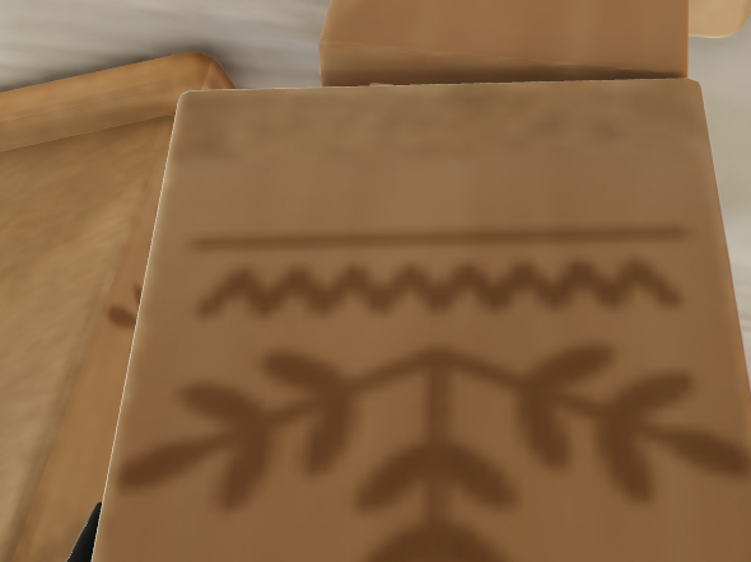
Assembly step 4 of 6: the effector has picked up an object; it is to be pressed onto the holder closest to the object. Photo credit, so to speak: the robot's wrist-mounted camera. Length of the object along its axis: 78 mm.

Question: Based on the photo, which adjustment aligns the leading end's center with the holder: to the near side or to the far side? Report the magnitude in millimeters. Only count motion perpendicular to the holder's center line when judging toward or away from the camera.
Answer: 4 mm to the near side
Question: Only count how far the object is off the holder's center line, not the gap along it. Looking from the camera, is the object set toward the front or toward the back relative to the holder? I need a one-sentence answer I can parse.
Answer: It is set toward the back.
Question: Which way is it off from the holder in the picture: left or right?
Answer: Left
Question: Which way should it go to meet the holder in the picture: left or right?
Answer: Right
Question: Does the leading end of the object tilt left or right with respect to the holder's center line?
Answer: Left
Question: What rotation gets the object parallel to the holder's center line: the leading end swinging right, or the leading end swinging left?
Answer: Right
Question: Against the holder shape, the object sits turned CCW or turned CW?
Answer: CCW
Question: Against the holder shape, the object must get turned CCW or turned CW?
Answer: CW
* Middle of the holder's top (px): [496, 181]
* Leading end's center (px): [452, 243]
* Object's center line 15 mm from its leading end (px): [451, 385]
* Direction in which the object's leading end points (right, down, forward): [-0.01, -0.72, 0.69]
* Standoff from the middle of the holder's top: 4 mm
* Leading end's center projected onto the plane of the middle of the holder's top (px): [457, 206]
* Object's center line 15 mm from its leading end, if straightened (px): [429, 383]
